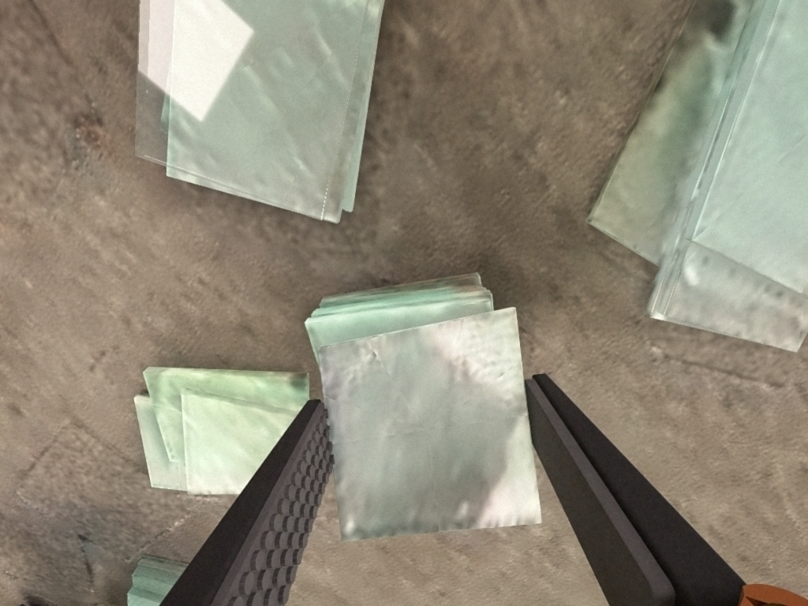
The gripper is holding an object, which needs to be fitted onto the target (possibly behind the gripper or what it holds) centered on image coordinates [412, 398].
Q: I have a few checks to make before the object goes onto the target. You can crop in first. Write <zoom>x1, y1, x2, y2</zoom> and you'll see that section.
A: <zoom>190, 166, 630, 606</zoom>
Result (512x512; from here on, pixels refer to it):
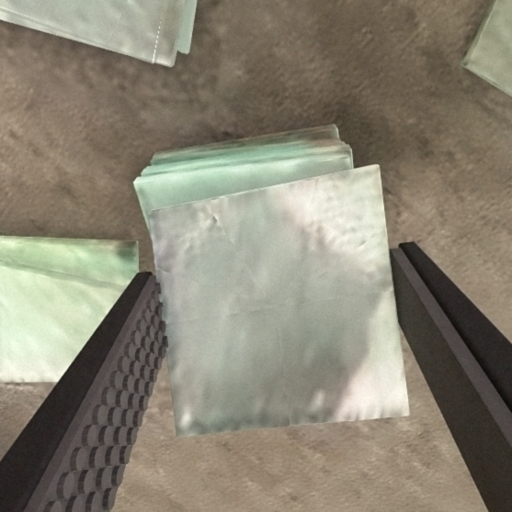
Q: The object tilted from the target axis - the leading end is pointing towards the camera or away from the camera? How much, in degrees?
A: 21° away
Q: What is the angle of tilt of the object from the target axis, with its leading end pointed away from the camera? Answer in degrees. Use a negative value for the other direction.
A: 21
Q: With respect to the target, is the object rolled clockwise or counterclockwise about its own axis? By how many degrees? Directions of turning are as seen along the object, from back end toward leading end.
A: 1° clockwise
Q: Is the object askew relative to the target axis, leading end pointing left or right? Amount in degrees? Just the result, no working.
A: 3° right
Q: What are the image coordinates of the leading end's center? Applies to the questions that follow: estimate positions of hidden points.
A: x=275, y=299
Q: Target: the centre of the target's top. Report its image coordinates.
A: x=258, y=270
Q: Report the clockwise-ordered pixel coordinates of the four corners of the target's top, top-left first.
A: x=132, y=183, x=351, y=151, x=366, y=344, x=185, y=363
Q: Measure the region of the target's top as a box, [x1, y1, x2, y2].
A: [132, 151, 366, 363]
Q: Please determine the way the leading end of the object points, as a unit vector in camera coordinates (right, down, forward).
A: [0.08, 0.00, 1.00]
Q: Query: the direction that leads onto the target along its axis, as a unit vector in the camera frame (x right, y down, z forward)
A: [0.02, -0.36, 0.93]
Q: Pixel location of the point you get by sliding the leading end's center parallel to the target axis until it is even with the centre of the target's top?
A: x=273, y=270
